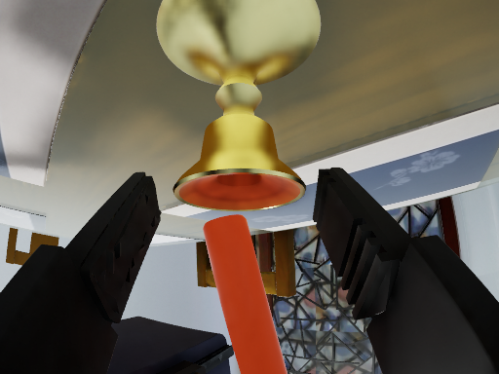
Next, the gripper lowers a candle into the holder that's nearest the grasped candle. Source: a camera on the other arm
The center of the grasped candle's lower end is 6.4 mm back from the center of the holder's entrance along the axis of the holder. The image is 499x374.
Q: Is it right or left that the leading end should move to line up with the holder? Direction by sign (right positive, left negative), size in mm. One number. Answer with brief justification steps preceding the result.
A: Leading end at (223, 220), holder at (239, 196)
Gap along the axis ≈ 6.4 mm
Pushed straight in, it lands at (223, 197)
Its miss has a component of 15.9 px left
Scale that way ≈ 3.77 px/mm
Offset = 15.9 / 3.77 = 4.2 mm
So: 4.2

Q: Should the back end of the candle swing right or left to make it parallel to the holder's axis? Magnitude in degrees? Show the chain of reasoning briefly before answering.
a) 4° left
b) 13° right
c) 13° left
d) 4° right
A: Leading end at (223, 220)
30 mm back along its center line: (252, 333)
If it were straight, that would be at (226, 336)
The difference has a component of 26.7 px right
At about 4.03 px/mm, that's 26.7 / 4.03 = 6.6 mm
Its back end leans asin(6.6 / 30) = 13° that way, so its leading end points left
So: c

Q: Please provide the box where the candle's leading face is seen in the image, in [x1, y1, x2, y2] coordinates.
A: [201, 213, 245, 227]

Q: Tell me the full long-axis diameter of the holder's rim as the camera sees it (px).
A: 117

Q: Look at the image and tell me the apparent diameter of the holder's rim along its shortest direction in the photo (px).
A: 34

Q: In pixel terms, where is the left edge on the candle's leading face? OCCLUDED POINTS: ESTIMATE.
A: (202, 225)

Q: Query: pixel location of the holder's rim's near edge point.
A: (241, 175)

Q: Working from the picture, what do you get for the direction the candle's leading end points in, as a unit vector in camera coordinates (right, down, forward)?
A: [-0.25, -0.92, 0.31]

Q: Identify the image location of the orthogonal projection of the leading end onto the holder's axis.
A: (240, 220)

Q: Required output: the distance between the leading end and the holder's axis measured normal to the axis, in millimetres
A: 4.2

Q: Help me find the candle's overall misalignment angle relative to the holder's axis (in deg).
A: 13
